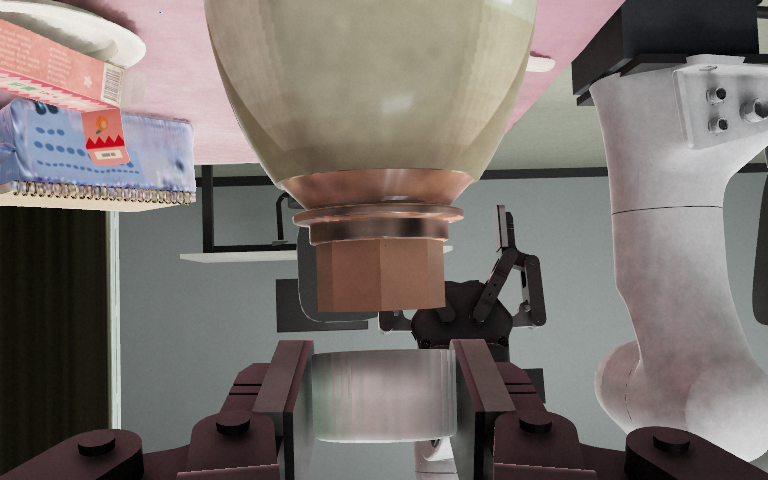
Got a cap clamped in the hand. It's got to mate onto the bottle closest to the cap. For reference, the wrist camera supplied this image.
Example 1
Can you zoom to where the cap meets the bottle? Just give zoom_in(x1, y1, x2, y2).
zoom_in(250, 250, 480, 480)
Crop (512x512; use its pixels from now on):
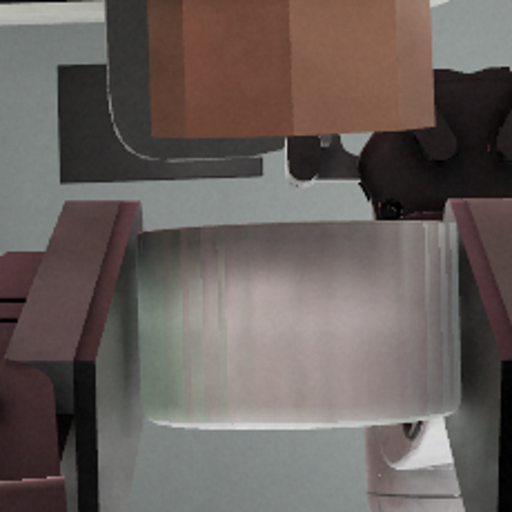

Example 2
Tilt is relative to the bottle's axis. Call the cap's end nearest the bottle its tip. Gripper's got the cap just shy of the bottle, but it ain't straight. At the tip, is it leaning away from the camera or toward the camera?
Away

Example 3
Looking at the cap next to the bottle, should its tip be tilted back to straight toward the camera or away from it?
Its tip should be tilted back toward the camera.

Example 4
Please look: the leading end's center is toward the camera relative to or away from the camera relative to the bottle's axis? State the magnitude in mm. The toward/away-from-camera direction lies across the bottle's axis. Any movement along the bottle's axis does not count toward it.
Unclear from this view: somewhere between 7 mm toward and 18 mm away. A closer look or another angle would help.

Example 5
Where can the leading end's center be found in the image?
[297, 228]

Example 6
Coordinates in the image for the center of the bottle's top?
[294, 131]

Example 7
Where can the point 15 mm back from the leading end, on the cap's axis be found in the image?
[302, 401]

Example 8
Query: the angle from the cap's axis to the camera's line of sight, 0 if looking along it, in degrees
87.6 degrees

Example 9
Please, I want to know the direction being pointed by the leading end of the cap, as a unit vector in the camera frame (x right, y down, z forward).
[-0.03, -0.98, 0.19]

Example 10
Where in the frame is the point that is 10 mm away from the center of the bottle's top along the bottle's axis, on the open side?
[298, 252]

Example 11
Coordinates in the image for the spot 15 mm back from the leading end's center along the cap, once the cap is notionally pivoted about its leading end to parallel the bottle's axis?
[303, 399]

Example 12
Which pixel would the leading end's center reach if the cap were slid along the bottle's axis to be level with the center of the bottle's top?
[294, 128]
